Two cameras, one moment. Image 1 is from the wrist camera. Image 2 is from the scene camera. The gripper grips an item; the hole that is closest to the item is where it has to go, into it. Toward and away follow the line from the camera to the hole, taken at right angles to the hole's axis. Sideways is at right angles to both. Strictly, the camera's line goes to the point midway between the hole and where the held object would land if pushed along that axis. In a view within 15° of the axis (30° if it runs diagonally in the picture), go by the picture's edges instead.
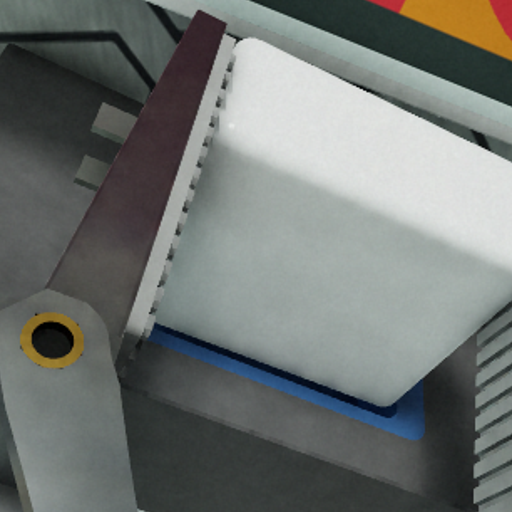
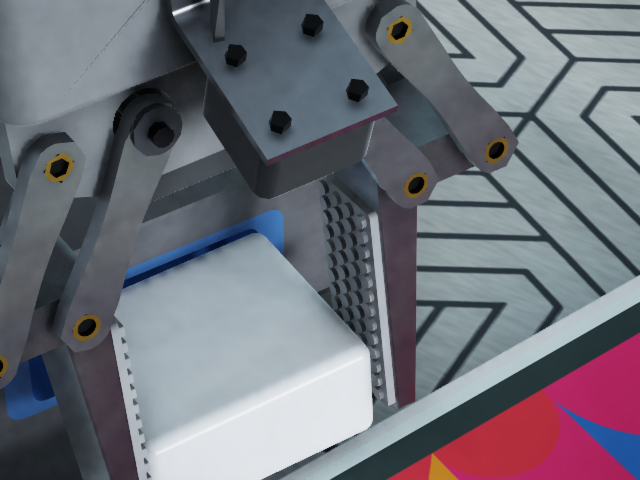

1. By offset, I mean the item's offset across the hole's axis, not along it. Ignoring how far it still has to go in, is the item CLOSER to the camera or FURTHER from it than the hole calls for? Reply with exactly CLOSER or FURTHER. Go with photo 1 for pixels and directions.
CLOSER

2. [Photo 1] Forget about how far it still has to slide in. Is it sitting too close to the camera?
Yes

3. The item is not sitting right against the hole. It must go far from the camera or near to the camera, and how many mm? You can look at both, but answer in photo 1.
Far from the camera, by 2.8 mm.

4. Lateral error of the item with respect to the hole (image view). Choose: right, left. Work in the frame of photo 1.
Left

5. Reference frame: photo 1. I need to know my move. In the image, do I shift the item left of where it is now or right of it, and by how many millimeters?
Right of it, 0.8 mm

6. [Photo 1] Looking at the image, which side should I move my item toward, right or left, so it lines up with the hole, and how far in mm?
Right, 0.8 mm

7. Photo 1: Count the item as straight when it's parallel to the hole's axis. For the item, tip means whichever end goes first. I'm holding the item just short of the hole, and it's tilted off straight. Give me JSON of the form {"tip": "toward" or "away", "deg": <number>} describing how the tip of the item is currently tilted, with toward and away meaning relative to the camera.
{"tip": "away", "deg": 6}

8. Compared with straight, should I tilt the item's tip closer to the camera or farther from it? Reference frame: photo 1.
Closer to the camera.
